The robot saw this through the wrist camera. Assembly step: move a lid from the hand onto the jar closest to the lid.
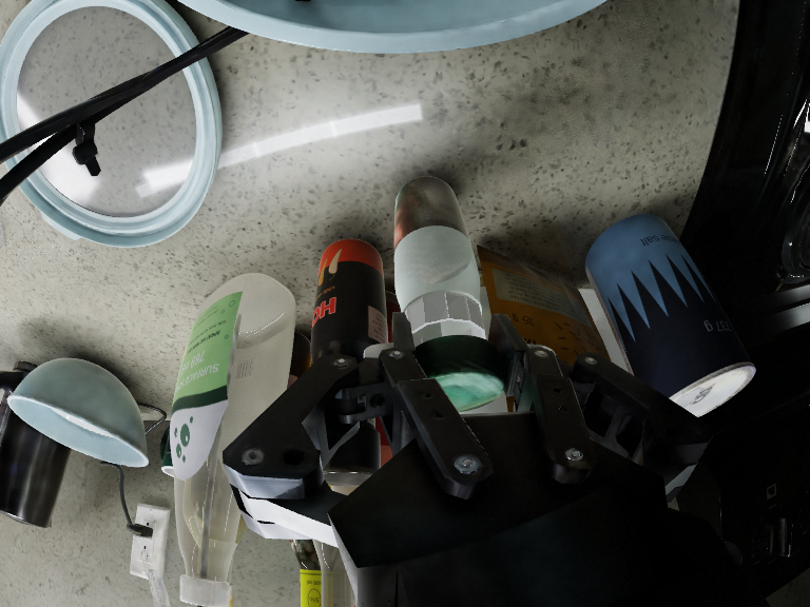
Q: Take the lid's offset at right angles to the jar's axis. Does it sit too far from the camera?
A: Yes.
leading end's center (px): [452, 360]
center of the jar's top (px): [445, 343]
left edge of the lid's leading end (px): [405, 365]
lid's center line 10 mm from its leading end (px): [454, 380]
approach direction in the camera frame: [-0.05, -0.77, 0.64]
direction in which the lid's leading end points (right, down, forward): [-0.03, -0.78, 0.62]
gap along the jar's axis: 4.9 mm
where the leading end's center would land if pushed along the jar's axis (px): [451, 350]
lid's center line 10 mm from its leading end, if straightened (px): [455, 380]
